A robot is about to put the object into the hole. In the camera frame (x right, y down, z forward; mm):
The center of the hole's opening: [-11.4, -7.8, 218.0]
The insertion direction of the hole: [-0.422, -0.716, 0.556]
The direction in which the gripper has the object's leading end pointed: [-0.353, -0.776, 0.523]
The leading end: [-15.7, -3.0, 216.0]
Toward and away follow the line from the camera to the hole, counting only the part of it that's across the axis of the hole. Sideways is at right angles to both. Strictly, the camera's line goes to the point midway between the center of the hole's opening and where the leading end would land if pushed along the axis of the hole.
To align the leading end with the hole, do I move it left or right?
Right

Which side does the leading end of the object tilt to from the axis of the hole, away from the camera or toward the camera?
Toward

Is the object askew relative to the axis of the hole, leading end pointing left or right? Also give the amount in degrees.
Right, 5°
